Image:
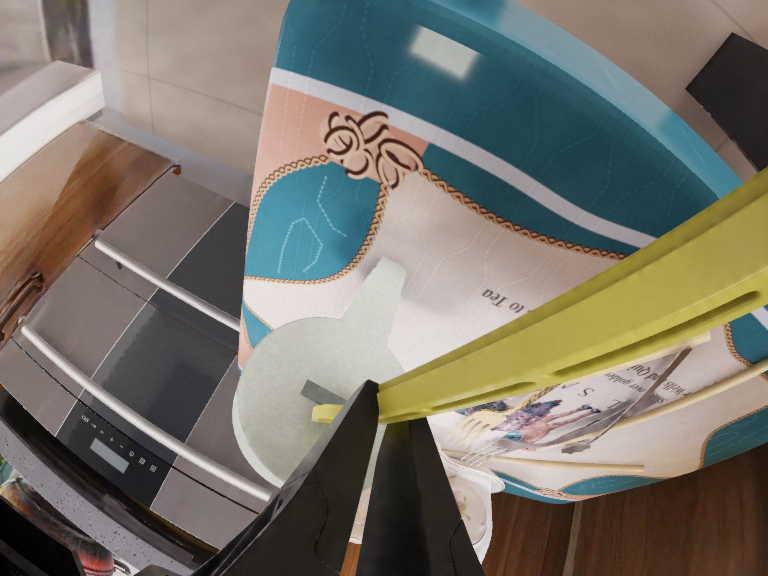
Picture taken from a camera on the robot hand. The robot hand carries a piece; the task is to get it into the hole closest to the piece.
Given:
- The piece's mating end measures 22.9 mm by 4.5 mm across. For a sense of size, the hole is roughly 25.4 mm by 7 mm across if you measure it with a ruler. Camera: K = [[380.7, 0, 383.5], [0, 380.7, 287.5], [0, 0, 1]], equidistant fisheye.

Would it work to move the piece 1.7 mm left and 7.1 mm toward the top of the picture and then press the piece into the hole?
Not yet. Swing the piece's rear end 2° right and 6° toward the top of the picture, pivoting on its leading end. Turn it 18° clockwise, as seen from its rear end. Then make that move, and push it straight in.
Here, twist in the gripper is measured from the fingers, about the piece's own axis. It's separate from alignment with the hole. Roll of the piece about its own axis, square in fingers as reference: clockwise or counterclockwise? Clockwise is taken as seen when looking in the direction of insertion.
counterclockwise
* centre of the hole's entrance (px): (332, 402)
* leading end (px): (337, 419)
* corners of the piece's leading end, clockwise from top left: (312, 409), (364, 417), (363, 428), (310, 420)
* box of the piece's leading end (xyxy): [310, 409, 364, 428]
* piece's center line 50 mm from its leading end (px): (391, 404)
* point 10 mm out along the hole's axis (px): (341, 396)
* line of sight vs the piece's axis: 16°
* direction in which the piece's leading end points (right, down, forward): [-0.38, 0.39, 0.84]
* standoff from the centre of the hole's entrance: 2.2 mm
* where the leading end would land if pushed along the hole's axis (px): (336, 420)
